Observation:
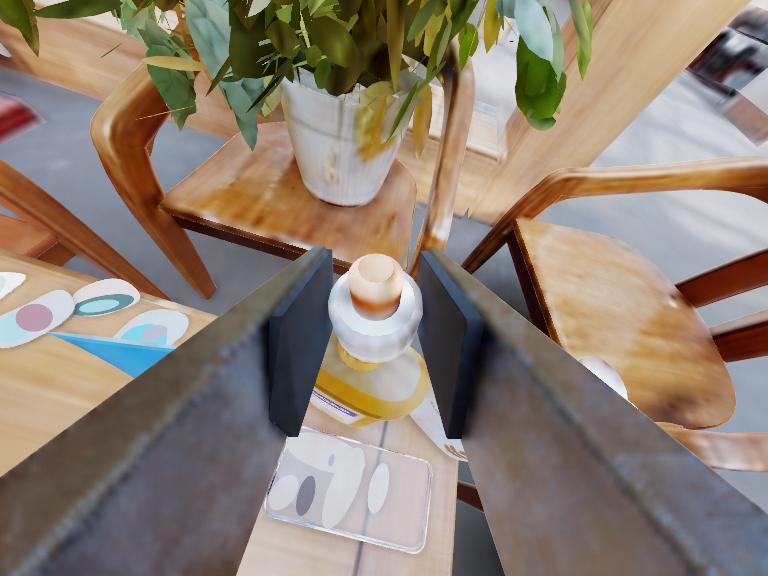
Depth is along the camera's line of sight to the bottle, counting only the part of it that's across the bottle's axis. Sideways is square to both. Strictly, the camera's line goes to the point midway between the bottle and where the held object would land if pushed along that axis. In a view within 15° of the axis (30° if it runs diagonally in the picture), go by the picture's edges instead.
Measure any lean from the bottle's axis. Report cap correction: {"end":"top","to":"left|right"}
{"end":"top","to":"right"}
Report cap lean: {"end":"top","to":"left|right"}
{"end":"top","to":"left"}
